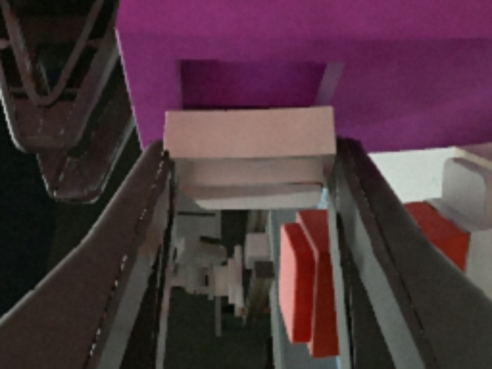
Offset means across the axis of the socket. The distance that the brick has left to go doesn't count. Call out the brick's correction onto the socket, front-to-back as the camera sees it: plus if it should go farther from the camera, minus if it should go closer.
-2.9 mm
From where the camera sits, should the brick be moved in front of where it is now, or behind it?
in front
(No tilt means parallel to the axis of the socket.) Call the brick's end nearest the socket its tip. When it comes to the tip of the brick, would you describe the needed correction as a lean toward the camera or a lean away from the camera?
Away
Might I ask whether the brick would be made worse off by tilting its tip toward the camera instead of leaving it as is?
Yes
